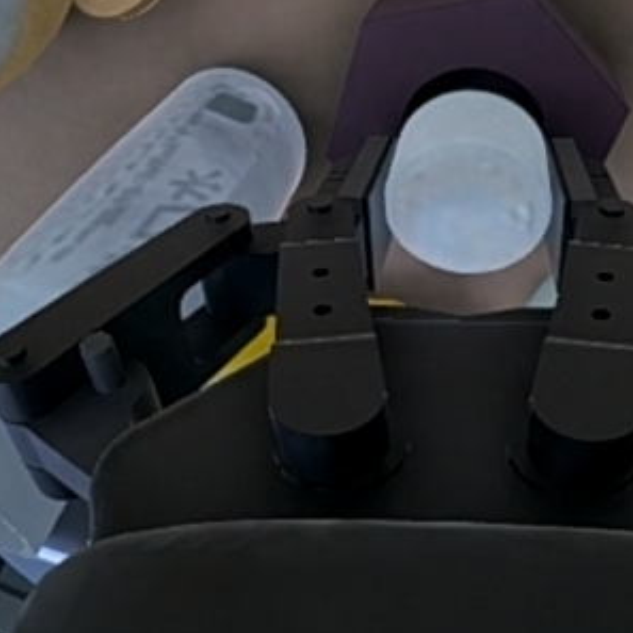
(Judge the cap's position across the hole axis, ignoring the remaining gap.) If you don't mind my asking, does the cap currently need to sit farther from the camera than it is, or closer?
closer
